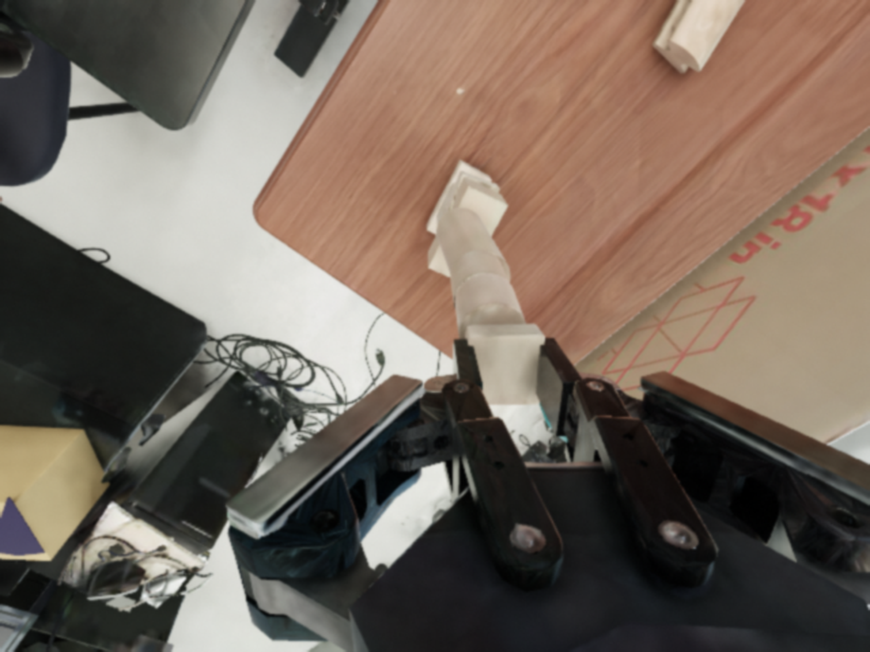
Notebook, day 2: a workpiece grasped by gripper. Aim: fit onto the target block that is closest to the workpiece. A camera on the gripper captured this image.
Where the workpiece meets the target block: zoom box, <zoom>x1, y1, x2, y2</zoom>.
<zoom>400, 280, 550, 430</zoom>
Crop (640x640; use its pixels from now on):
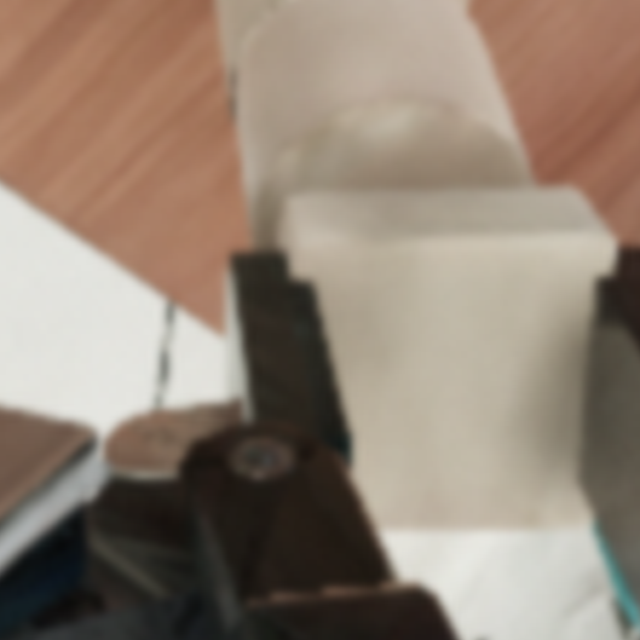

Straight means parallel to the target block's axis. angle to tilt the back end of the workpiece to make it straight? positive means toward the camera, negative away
-12°

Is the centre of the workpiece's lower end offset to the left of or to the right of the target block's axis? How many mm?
0 mm

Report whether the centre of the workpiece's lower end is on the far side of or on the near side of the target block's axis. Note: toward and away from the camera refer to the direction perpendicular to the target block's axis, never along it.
Far side

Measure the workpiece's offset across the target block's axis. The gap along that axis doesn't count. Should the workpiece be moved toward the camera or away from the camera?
toward the camera

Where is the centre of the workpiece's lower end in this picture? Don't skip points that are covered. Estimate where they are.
[422, 328]

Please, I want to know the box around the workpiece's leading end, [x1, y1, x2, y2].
[274, 184, 578, 465]

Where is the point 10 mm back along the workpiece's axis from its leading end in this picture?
[438, 369]

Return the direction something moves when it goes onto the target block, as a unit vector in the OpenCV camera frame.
[-0.02, -0.51, 0.86]

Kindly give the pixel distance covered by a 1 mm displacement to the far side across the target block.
8.4

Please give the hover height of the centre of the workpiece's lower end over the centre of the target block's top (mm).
5

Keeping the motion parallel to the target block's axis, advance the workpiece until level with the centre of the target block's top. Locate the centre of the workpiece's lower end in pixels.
[415, 302]

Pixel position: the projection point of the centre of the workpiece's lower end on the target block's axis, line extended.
[401, 252]
